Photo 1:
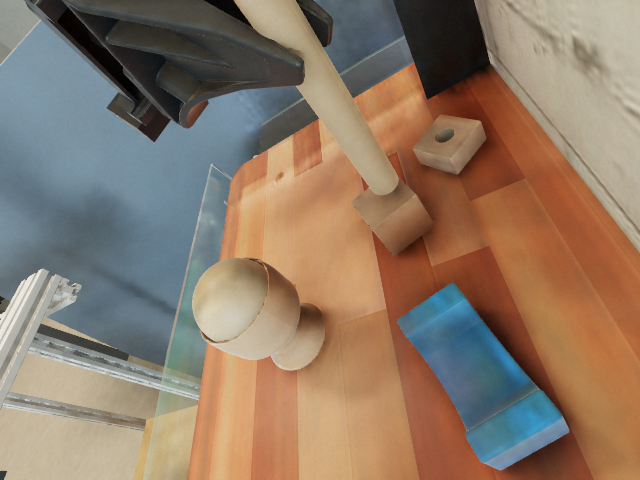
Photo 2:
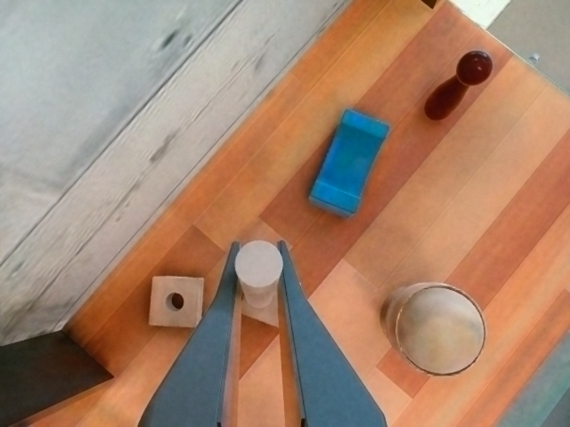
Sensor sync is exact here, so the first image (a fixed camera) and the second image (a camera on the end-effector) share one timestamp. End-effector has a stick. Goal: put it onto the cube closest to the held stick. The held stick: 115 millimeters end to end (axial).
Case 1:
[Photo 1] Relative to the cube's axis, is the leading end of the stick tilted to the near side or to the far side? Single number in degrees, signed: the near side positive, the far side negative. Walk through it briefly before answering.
Leading end at [384, 182]
50 mm back along its center line: [346, 120]
If it were straight, that would be at [337, 112]
The difference has a component of 10.1 px to the near side
At about 1.2 px/mm, that's 10.1 / 1.2 = 8.4 mm
Its rear end leans asin(8.4 / 50) = 10° that way, so its leading end points to the far side
Answer: -10

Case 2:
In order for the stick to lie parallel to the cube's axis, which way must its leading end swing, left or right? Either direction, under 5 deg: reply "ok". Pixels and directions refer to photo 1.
ok

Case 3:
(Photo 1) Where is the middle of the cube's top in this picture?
[381, 198]

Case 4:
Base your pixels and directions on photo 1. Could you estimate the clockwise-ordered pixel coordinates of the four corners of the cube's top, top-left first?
[350, 201], [390, 169], [417, 194], [371, 230]

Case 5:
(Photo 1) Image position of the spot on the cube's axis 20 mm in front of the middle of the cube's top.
[364, 175]

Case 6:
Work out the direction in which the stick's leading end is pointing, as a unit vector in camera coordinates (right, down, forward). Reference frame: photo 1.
[0.47, 0.40, 0.79]

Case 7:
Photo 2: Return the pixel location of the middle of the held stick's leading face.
[259, 294]

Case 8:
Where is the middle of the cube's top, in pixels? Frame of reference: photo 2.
[269, 298]

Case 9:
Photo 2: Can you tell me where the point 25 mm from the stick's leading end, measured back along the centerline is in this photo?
[258, 289]

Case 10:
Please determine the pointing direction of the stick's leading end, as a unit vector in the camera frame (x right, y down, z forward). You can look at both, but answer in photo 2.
[-0.04, 0.27, 0.96]

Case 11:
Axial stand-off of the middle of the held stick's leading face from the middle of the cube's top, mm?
7.9 mm

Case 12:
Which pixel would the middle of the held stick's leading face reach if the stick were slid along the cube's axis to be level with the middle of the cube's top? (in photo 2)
[260, 293]

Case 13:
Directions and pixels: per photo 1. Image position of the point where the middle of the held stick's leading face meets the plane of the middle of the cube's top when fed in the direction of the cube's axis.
[390, 191]
